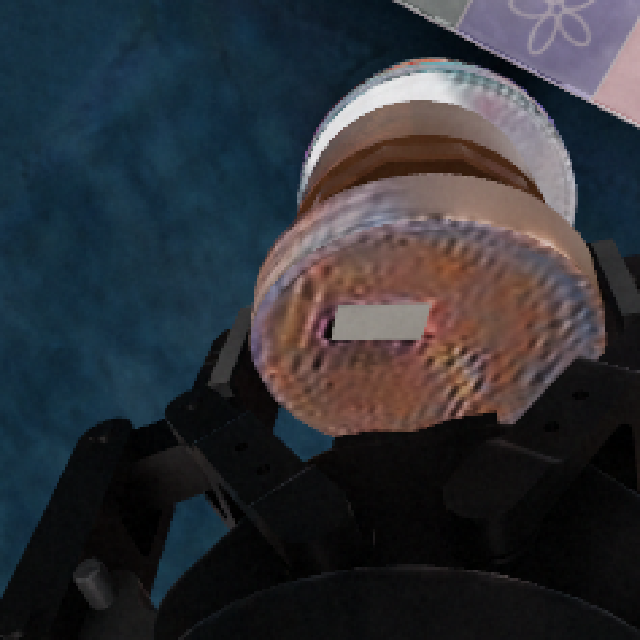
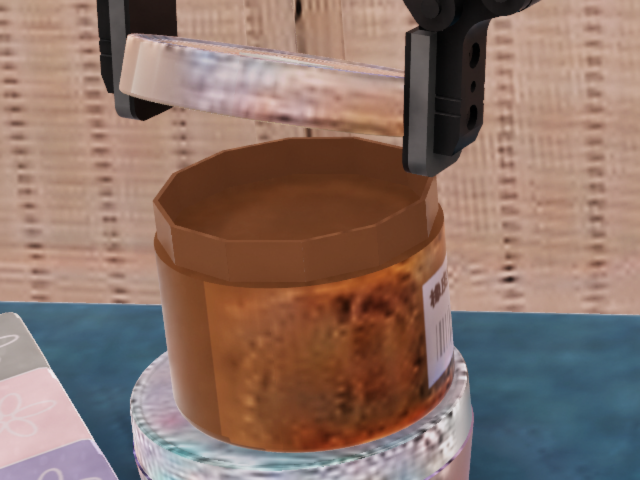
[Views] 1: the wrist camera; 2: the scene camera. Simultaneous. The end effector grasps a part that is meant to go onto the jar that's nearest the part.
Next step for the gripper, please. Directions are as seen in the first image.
Tilt the part's back end 21 degrees nearer to the camera, pivoting on its leading end. Move the part 4.3 mm further from the camera. Then guide it straight on.

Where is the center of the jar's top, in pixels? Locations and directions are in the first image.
(424, 288)

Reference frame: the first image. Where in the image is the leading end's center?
(425, 310)

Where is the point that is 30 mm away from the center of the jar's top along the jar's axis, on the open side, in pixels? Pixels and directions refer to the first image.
(429, 339)

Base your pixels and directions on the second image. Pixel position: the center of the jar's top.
(294, 186)

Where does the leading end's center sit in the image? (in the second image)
(277, 112)

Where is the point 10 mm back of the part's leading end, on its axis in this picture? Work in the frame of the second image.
(283, 74)

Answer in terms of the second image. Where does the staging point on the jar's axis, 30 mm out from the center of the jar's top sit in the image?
(284, 80)

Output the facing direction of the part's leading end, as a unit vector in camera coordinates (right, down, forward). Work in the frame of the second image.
[-0.14, 0.98, 0.13]

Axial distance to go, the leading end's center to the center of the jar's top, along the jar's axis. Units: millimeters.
22.6 mm

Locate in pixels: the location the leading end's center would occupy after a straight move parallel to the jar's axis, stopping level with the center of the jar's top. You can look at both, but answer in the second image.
(285, 191)

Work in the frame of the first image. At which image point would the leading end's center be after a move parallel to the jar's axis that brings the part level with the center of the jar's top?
(422, 273)

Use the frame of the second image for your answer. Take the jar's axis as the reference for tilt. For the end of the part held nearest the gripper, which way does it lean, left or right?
right
